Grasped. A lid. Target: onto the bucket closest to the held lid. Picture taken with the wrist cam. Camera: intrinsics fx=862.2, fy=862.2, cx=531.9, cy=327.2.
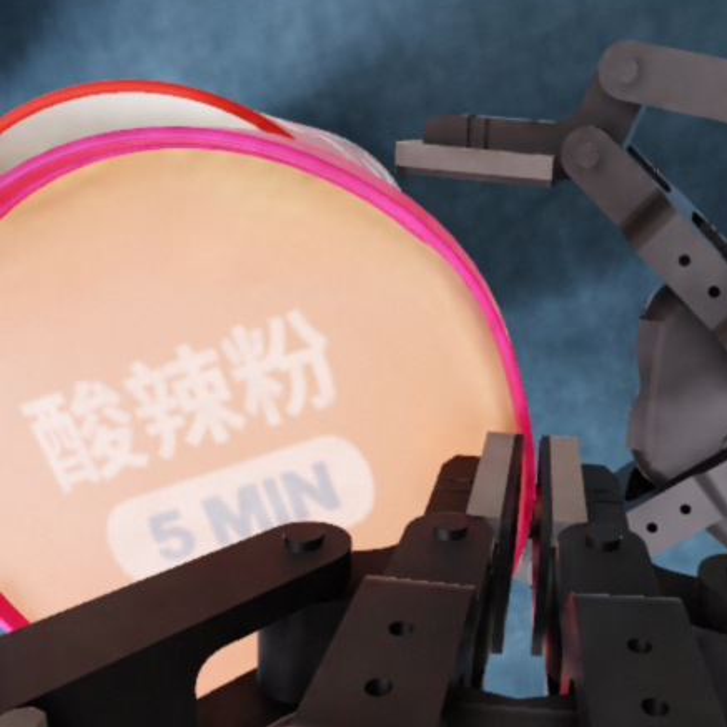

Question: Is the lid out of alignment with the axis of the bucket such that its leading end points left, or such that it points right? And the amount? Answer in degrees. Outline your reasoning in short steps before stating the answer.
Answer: Leading end at (236, 437)
10 mm back along its center line: (218, 456)
If it were straight, that would be at (217, 457)
The difference has a component of 0.4 px right
At about 5.24 px/mm, that's 0.4 / 5.24 = 0.1 mm
Its tail end leans asin(0.1 / 10) = 1° that way, so its leading end points left
Answer: left, 1°
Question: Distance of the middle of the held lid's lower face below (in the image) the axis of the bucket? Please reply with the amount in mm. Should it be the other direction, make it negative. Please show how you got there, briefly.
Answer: Leading end at (236, 437), bucket at (151, 341)
Gap along the axis ≈ 22.2 mm
Pushed straight on, it lands at (270, 400)
Its miss has a component of 58.2 px down in the image
Scale that way ≈ 4.28 px/mm
Offset = 58.2 / 4.28 = 13.6 mm
Answer: 13.6
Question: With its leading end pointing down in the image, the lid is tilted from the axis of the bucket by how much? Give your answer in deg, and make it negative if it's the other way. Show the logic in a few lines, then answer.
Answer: Leading end at (236, 437)
10 mm back along its center line: (218, 456)
If it were straight, that would be at (217, 457)
The difference has a component of 1.3 px up in the image
At about 4.92 px/mm, that's 1.3 / 4.92 = 0.3 mm
Its tail end leans asin(0.3 / 10) = 2° that way, so its leading end points down in the image
Answer: 2
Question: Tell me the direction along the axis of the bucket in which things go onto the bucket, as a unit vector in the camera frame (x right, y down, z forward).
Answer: [0.02, -0.26, 0.97]
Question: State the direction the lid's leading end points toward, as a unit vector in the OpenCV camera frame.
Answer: [0.01, -0.24, 0.97]
